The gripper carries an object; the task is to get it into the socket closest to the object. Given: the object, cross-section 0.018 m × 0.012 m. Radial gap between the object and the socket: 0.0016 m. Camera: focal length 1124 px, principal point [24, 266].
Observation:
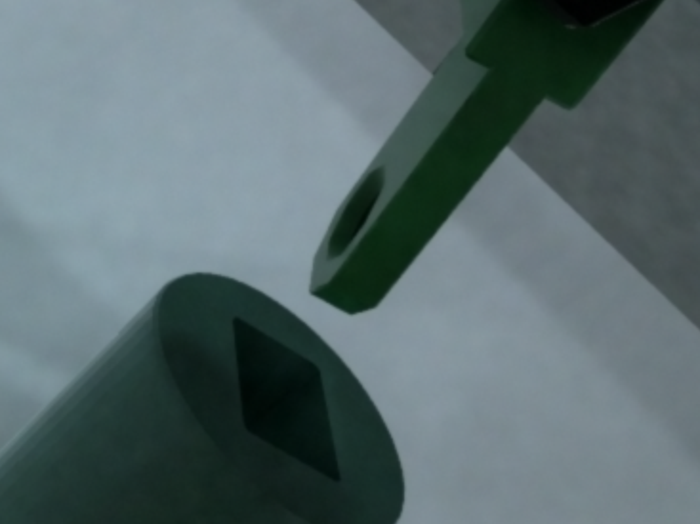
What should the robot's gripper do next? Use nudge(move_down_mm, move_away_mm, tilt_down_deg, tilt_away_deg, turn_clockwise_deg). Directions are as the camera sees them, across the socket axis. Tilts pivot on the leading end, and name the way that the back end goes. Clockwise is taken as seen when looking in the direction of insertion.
nudge(6.1, -0.1, 9, 7, -13)
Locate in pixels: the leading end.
[332, 286]
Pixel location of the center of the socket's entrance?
[284, 395]
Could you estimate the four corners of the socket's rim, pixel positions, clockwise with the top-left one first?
[231, 313], [319, 366], [341, 484], [244, 429]
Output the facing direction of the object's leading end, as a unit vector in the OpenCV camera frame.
[-0.38, 0.72, 0.59]
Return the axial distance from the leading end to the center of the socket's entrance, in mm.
14.7
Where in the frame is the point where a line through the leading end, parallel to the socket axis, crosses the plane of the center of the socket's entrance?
[251, 358]
